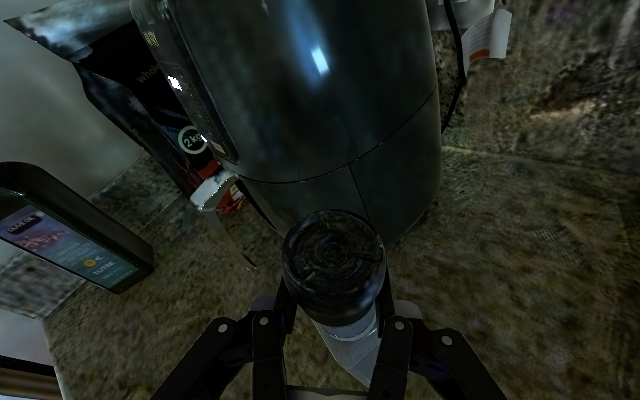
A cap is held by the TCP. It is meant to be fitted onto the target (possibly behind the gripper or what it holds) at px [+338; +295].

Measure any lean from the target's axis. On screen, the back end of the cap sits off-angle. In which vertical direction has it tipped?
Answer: Up
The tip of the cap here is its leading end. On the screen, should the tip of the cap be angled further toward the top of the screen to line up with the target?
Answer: Yes
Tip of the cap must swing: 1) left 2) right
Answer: 2
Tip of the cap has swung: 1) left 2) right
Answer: 1
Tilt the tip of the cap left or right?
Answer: Right
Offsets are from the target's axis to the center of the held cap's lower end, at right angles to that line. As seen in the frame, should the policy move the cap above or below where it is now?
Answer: Above
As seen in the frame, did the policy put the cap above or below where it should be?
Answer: Below
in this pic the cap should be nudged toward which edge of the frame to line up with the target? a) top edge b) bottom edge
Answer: a
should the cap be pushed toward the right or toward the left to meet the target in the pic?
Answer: toward the left
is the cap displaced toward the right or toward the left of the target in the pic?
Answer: toward the right
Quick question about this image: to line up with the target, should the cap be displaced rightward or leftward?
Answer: It should be displaced leftward.
